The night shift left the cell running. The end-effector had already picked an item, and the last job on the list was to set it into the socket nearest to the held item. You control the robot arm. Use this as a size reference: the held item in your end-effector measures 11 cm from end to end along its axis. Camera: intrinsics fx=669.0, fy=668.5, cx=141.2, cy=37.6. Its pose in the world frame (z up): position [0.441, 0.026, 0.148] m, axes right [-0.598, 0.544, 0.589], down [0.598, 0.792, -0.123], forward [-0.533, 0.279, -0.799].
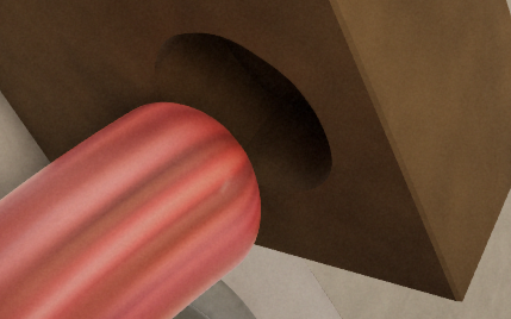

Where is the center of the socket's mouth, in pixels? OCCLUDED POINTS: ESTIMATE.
[237, 115]
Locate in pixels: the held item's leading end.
[222, 132]
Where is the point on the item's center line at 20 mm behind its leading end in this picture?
[129, 232]
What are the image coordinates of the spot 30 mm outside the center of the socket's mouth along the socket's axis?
[112, 273]
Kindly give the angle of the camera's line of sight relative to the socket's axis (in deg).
57
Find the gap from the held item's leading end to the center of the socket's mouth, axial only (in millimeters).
3.0
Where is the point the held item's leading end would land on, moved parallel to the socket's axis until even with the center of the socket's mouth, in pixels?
[233, 119]
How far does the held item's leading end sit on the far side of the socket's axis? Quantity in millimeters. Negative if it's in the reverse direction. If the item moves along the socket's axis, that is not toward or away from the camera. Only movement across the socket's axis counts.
1.6
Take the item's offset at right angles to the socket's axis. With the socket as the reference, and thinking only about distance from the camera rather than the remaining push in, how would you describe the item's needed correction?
Closer to the camera
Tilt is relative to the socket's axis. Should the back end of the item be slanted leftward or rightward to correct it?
It should be slanted rightward.
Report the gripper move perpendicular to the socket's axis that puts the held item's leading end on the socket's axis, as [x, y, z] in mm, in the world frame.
[0.0, -0.7, 1.5]
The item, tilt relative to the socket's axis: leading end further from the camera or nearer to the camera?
nearer
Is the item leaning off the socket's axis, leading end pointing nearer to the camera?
yes
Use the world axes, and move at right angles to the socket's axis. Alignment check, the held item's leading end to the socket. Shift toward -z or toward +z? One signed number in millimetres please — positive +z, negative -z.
1.5
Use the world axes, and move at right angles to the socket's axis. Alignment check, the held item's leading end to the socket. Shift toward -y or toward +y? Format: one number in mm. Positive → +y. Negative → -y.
-0.7
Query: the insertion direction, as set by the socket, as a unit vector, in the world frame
[-1.00, 0.00, 0.00]
